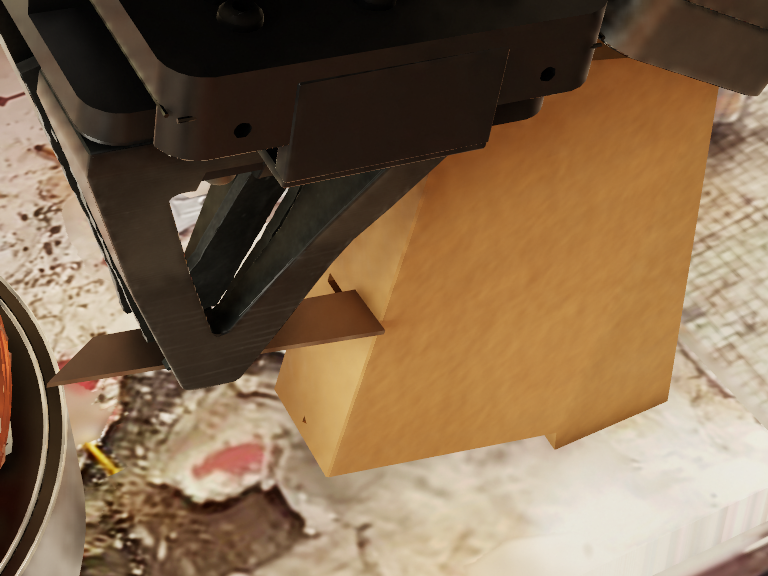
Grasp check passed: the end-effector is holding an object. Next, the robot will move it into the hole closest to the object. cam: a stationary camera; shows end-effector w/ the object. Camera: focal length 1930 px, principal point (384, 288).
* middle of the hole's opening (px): (343, 299)
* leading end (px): (369, 311)
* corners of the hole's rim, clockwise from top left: (330, 272), (359, 318), (356, 326), (327, 280)
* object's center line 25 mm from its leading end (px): (249, 333)
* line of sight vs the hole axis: 61.7 degrees
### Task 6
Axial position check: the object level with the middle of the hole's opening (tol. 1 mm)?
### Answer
yes
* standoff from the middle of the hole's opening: 0.2 mm
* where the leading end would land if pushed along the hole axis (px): (370, 311)
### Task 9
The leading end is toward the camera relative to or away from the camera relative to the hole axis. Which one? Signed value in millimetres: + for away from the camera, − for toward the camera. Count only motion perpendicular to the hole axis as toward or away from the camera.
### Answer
-9.8
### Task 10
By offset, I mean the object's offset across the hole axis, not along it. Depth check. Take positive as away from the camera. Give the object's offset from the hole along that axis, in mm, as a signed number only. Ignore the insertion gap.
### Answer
-9.8
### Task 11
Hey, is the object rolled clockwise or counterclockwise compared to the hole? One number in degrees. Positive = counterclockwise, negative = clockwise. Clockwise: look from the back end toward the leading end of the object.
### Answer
+2.1
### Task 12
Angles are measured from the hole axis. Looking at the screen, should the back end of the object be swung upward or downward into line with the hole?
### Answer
upward
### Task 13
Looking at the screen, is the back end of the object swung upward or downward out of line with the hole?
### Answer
downward
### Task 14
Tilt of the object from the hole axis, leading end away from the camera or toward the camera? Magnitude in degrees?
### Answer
0.2 degrees toward
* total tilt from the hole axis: 1.7 degrees
